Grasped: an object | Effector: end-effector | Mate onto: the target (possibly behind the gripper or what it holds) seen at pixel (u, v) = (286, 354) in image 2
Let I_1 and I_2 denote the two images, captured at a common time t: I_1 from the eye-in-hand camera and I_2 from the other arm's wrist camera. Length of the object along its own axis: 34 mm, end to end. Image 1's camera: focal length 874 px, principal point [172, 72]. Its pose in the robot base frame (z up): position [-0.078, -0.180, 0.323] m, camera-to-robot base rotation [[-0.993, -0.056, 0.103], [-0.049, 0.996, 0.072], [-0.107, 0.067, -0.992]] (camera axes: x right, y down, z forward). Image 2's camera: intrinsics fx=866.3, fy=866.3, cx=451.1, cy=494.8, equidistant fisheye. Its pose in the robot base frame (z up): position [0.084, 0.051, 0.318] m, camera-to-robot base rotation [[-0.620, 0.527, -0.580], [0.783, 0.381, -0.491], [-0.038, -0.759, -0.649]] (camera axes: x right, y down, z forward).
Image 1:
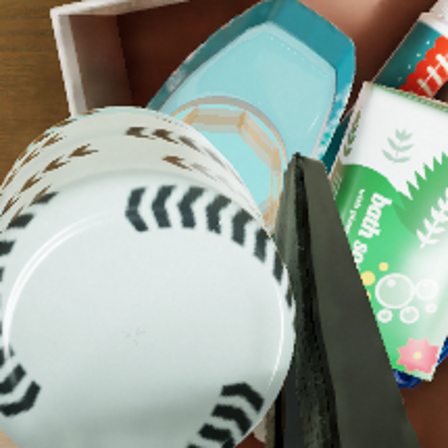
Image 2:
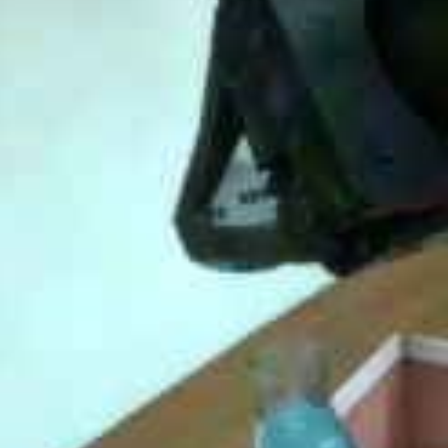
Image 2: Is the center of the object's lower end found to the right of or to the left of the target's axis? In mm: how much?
left, 9.1 mm

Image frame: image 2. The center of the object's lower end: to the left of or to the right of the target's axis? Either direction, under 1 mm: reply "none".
left

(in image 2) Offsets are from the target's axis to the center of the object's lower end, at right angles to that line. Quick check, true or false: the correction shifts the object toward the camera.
False

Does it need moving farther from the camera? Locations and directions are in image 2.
Yes.

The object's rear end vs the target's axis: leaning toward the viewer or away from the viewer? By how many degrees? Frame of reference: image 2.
away, 5°

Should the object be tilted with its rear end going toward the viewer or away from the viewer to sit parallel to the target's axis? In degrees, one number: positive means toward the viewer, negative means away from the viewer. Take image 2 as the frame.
5

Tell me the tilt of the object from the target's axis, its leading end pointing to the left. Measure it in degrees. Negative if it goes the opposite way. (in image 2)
11

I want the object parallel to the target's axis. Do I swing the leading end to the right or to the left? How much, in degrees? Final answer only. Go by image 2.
right, 11°

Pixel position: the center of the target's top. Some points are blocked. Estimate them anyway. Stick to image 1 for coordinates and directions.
[208, 195]

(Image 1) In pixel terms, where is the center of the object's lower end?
[120, 228]

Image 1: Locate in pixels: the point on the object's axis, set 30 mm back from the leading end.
[132, 320]

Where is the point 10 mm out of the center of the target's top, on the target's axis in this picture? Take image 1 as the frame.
[204, 207]

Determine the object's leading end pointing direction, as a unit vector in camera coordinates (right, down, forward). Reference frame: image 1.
[-0.10, -0.12, 0.99]

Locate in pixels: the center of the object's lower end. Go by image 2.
[240, 257]

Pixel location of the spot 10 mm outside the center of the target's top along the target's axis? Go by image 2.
[281, 328]

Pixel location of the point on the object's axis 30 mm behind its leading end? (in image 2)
[244, 162]

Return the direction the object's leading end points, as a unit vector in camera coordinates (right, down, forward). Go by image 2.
[-0.13, 0.83, 0.54]

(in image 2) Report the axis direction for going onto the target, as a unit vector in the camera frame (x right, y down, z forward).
[0.04, 0.76, 0.65]

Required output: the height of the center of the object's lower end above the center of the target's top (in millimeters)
39.0 mm

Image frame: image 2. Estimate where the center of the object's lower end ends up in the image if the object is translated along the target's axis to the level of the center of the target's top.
[260, 364]

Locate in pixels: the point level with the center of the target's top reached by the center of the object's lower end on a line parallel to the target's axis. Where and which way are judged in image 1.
[157, 173]

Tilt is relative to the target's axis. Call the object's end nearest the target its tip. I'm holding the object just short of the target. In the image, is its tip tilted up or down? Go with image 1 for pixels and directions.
Up
